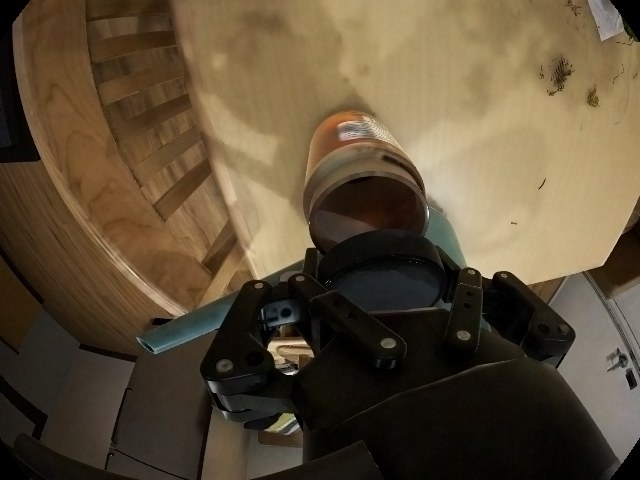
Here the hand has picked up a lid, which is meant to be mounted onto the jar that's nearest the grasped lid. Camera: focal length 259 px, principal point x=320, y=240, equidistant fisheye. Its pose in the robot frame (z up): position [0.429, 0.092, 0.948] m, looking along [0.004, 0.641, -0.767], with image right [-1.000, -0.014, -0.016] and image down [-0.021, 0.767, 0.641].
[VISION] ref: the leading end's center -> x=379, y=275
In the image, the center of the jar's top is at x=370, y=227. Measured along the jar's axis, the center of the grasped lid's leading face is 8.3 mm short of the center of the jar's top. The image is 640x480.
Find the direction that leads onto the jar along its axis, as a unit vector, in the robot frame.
[0.00, 0.00, -1.00]

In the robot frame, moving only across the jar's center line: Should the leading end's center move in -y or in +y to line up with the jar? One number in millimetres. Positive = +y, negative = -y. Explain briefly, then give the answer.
Move right ≈ 0.9 mm, along [-0.95, -0.30, 0.00]
Move away from the camera ≈ -29.8 mm, along [-0.30, 0.95, 0.00]
y: 0.9 × -0.3 + -29.8 × 0.95 = -28.6 mm
=> -28.6

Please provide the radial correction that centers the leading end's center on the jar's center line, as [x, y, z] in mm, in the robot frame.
[8.1, -28.7, 0.0]

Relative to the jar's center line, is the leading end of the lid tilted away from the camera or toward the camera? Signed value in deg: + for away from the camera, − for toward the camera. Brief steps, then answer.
Leading end at x=379, y=275
10 mm back along its center line: x=381, y=289
If it were straight, that would be at x=381, y=288
The difference has a component of 0.9 px away from the camera
At about 1.09 px/mm, that's 0.9 / 1.09 = 0.8 mm
Its back end leans asin(0.8 / 10) = 5° that way, so its leading end points toward the camera
=> -5

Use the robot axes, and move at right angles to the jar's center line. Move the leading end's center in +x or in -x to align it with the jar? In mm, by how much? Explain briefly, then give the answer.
Move right ≈ 0.9 mm, along [-0.95, -0.30, 0.00]
Move away from the camera ≈ -29.8 mm, along [-0.30, 0.95, 0.00]
x: 0.9 × -0.95 + -29.8 × -0.3 = 8.1 mm
=> 8.1 mm +x

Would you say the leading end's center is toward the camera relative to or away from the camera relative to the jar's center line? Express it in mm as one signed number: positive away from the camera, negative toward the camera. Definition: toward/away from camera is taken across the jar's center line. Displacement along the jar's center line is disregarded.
29.8

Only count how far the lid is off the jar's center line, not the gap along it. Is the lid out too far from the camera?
Yes
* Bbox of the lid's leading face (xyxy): [315, 228, 439, 307]
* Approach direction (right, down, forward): [0.02, -0.64, 0.77]
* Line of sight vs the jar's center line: 38 degrees
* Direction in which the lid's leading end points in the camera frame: [0.00, -0.70, 0.71]
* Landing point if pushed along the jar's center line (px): x=377, y=265
